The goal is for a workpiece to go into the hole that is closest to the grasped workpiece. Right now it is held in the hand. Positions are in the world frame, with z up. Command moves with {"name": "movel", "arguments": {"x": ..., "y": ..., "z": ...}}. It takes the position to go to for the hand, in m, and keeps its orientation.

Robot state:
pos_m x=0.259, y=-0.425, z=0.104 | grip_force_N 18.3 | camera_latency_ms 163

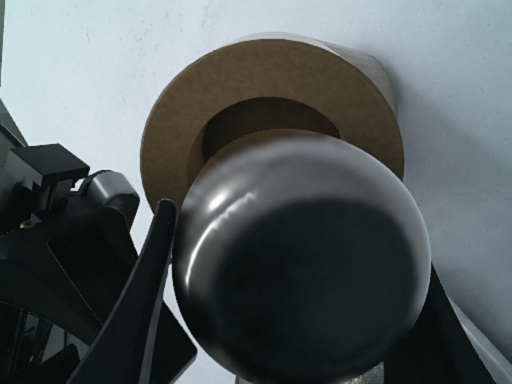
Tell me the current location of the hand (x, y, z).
x=0.259, y=-0.425, z=0.104

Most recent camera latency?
163 ms
